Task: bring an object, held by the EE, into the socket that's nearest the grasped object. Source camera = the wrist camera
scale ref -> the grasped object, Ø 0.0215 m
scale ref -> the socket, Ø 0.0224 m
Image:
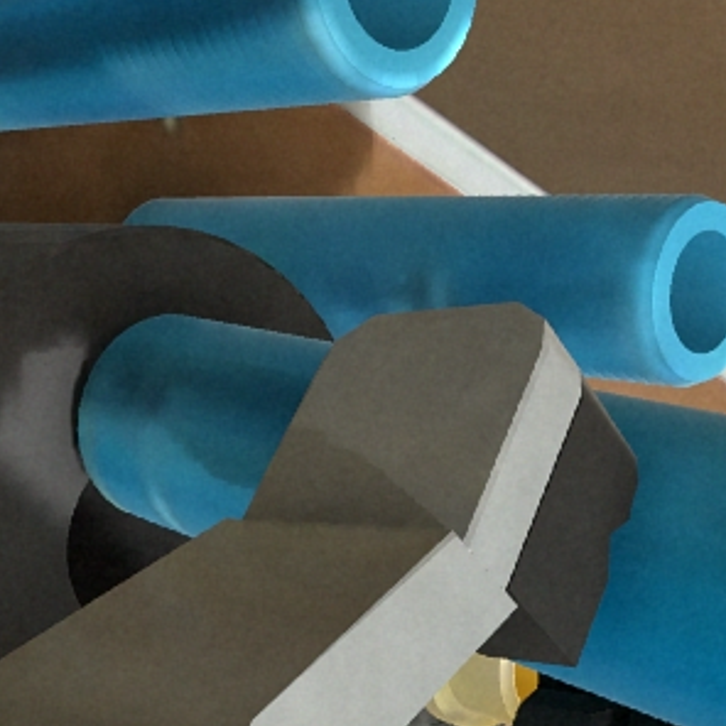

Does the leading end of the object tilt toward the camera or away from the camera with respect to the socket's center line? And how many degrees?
1° away
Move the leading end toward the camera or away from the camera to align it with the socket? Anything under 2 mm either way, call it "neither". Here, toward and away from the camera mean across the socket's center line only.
Away
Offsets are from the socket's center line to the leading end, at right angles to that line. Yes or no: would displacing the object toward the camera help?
No
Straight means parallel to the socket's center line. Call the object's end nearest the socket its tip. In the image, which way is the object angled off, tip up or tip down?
Tip up
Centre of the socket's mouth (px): [153, 538]
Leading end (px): [163, 416]
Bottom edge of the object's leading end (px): [135, 515]
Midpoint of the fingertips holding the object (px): [611, 506]
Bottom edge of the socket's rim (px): [129, 639]
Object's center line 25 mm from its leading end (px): [318, 459]
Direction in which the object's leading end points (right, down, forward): [-0.59, -0.17, 0.79]
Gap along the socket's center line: 2.8 mm
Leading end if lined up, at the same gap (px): [169, 543]
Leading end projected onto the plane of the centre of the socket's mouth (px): [147, 413]
